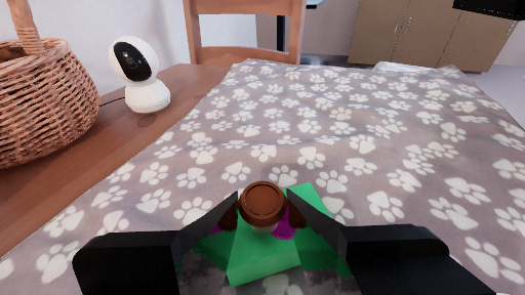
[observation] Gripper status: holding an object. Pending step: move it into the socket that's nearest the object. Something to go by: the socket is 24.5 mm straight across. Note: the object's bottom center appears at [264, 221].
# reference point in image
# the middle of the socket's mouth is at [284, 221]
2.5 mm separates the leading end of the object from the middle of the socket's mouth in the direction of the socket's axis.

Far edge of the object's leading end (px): [264, 208]
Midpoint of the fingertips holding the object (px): [262, 197]
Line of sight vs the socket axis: 31.9 degrees
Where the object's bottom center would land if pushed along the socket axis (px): [264, 223]
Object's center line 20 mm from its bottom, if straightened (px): [263, 204]
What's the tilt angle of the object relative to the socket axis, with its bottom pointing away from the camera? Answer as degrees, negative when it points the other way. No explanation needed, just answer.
8.3
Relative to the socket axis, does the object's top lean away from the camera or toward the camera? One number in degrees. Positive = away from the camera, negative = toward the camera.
-8.3
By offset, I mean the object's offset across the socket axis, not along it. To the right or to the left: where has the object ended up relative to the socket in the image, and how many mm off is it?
To the left, 15 mm
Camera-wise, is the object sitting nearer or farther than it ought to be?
nearer
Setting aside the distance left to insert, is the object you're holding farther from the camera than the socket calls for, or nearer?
Nearer
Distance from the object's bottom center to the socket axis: 15 mm
